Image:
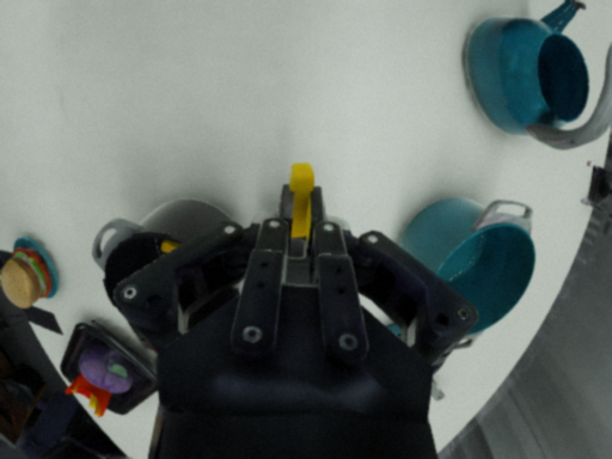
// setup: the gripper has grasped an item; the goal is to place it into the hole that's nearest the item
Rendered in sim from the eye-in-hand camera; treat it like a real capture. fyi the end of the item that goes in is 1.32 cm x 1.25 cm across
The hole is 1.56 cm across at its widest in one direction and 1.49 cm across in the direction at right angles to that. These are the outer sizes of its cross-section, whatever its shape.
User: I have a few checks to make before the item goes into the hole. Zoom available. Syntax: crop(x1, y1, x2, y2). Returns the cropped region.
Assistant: crop(230, 160, 350, 280)
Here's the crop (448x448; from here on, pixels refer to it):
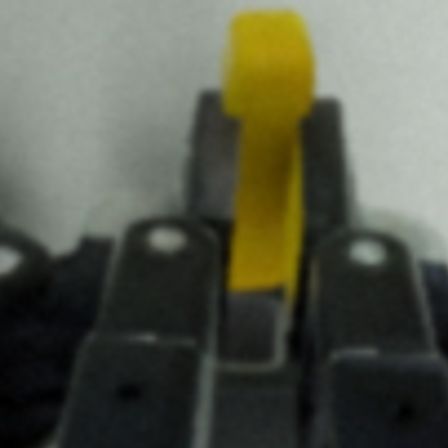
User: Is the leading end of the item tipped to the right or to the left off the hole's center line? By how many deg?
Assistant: 1° left
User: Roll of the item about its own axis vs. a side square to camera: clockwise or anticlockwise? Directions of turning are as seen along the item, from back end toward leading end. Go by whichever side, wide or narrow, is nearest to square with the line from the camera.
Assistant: Anticlockwise
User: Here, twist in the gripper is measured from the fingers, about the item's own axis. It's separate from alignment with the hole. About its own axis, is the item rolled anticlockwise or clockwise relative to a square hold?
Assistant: Anticlockwise
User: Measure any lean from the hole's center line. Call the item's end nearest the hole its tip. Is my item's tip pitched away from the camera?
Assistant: Yes.
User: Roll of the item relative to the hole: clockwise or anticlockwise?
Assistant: Anticlockwise
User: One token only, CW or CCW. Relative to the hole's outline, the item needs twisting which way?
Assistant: CW
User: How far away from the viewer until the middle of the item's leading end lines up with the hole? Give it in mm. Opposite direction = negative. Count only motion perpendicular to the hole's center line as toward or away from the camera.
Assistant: -0.3
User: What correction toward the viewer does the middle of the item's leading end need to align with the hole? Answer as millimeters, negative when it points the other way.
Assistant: 0.3
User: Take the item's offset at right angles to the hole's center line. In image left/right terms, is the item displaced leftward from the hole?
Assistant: No
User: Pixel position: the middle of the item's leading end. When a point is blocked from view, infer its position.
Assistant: [248, 271]
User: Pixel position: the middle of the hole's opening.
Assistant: [235, 330]
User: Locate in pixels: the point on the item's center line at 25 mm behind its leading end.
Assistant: [257, 172]
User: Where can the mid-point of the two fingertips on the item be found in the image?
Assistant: [262, 151]
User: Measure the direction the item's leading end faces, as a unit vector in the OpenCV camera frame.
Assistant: [-0.08, 0.62, 0.78]
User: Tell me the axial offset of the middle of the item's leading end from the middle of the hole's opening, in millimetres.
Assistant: 16.9
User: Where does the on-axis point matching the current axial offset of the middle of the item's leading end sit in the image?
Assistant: [238, 271]
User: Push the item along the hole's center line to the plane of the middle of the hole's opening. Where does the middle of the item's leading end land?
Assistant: [244, 329]
